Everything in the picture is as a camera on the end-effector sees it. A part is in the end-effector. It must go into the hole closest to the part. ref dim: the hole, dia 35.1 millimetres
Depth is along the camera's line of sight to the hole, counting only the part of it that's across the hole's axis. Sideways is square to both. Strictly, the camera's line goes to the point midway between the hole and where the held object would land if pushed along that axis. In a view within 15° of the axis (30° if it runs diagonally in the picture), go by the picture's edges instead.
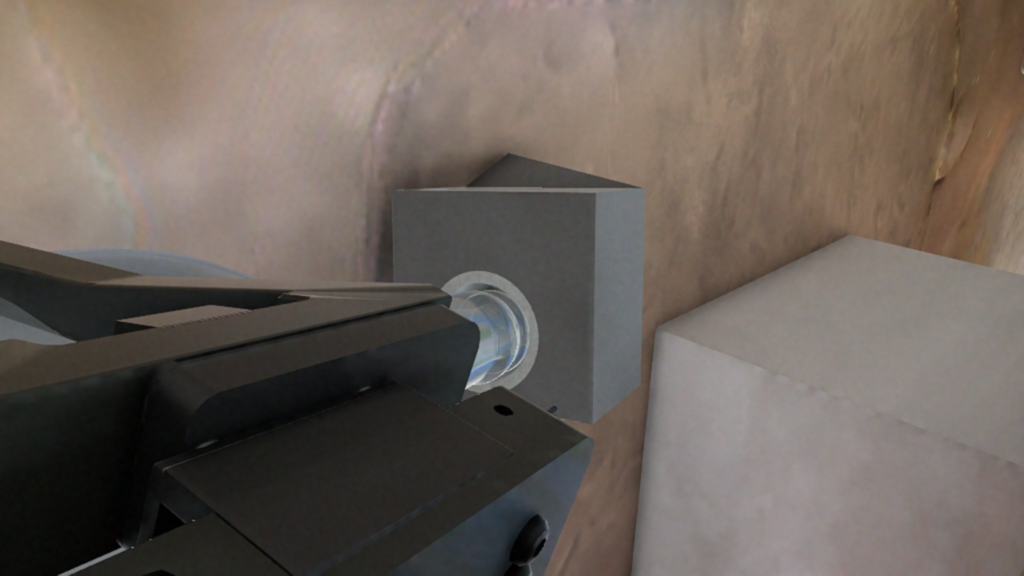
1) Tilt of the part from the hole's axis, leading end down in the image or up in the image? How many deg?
3 degrees down

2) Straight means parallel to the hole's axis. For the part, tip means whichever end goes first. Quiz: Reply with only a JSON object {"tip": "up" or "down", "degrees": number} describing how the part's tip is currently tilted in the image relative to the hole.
{"tip": "down", "degrees": 3}

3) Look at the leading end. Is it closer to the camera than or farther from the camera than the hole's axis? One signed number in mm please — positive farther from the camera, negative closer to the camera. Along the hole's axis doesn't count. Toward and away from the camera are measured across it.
-13.8

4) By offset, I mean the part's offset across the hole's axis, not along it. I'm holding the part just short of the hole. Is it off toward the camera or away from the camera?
It's off toward the camera.

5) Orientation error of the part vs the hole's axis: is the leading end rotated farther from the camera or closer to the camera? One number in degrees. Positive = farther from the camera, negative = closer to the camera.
-4

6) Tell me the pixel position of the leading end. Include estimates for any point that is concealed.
(496, 330)

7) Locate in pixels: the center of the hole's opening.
(481, 333)

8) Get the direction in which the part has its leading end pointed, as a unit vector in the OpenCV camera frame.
[0.52, -0.11, 0.85]

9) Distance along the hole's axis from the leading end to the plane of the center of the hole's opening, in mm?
13.7 mm

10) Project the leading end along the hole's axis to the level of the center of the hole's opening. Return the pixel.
(515, 323)
